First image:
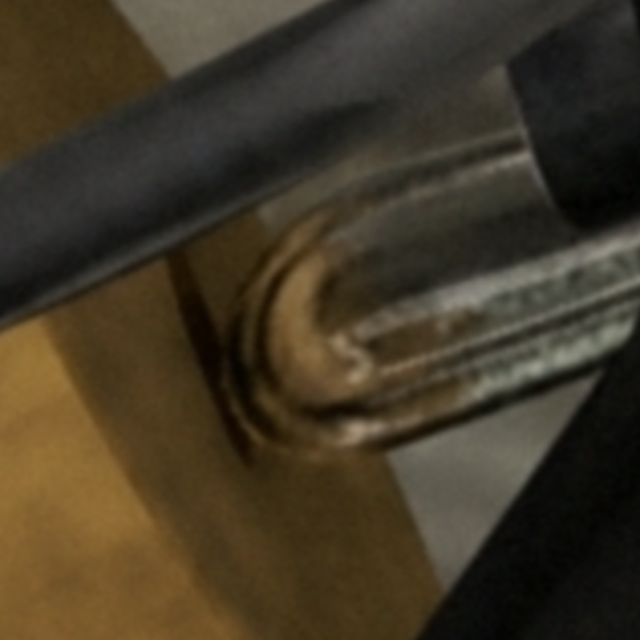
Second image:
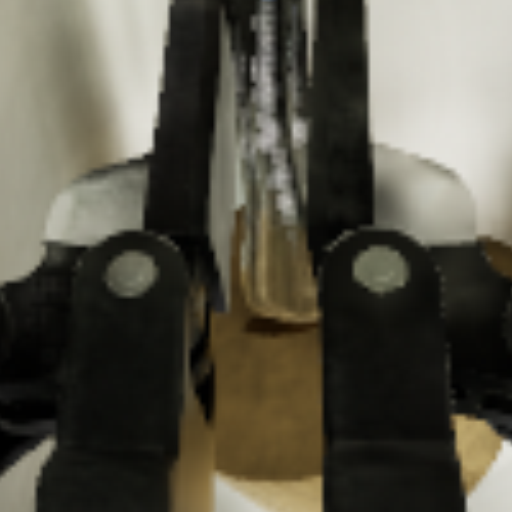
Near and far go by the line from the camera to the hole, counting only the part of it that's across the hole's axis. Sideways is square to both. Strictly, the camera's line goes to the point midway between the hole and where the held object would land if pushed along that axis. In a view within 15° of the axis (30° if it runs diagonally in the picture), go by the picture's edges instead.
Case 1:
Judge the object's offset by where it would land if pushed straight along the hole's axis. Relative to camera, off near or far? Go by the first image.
Near
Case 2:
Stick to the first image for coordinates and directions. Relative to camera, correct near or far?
Far
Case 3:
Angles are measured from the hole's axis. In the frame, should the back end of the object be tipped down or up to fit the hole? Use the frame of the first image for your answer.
up
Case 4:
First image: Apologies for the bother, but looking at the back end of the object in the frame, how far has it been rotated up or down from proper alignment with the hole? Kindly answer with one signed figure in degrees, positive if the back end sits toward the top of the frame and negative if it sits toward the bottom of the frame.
-11°
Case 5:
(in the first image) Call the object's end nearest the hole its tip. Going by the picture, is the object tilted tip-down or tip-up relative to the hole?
tip-up
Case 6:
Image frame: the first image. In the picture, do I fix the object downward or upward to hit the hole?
Fix it upward in the picture.
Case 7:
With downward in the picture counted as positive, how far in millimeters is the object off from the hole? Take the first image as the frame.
+1 mm
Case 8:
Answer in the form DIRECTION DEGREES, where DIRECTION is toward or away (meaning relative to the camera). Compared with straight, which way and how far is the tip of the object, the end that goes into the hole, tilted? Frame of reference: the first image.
away 17
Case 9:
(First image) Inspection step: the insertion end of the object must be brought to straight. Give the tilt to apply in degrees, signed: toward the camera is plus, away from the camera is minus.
17°
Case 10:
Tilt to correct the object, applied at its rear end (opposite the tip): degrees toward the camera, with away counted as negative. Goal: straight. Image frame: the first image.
-17°
